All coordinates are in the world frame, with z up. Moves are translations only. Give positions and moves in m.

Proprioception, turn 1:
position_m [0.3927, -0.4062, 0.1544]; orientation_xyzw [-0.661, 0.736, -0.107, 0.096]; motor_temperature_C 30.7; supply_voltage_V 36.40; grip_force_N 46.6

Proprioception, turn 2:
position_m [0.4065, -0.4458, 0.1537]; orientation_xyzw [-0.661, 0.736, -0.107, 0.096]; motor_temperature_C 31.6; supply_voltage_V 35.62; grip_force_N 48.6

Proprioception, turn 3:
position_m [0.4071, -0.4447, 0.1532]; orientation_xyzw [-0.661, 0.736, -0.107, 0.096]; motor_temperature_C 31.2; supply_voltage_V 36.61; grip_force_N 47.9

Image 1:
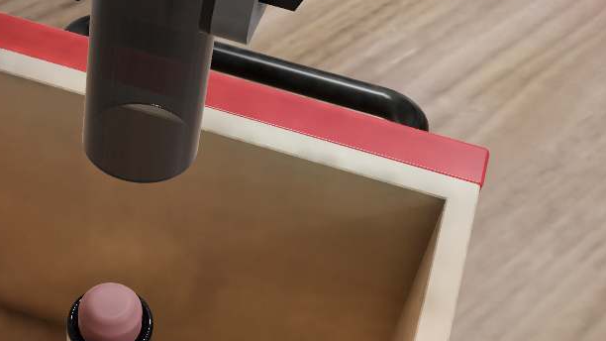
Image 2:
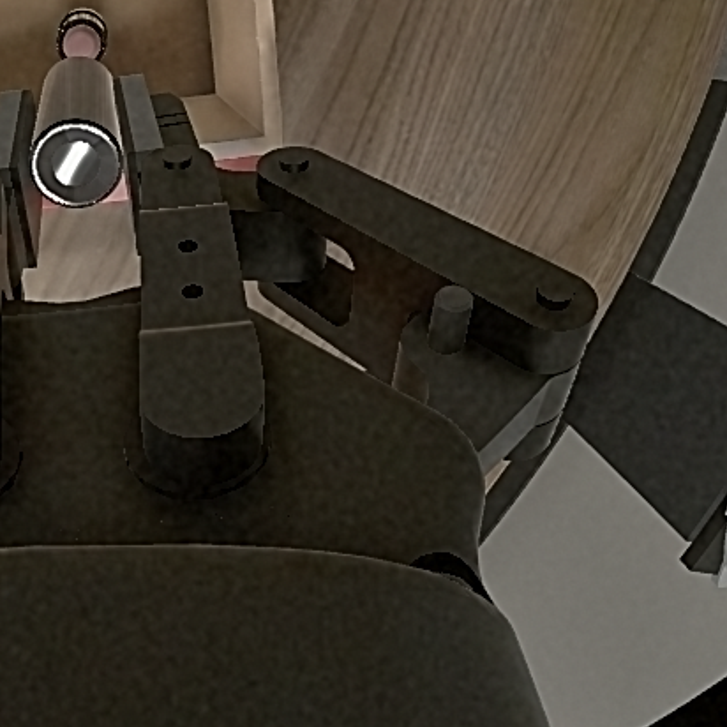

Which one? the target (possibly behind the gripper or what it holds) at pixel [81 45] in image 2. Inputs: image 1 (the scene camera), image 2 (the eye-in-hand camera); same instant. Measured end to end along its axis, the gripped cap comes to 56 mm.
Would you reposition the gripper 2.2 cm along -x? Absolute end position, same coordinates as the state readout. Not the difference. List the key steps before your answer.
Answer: Now at [0.4071, -0.4447, 0.1532]
Move by [-0.0220, 0.0000, 0.0000]
x: 0.4071 - 0.0220 = 0.3851
y: -0.4447 + 0.0000 = -0.4447
z: 0.1532 + 0.0000 = 0.1532
Answer: [0.3851, -0.4447, 0.1532]
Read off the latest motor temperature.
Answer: 31.2 C
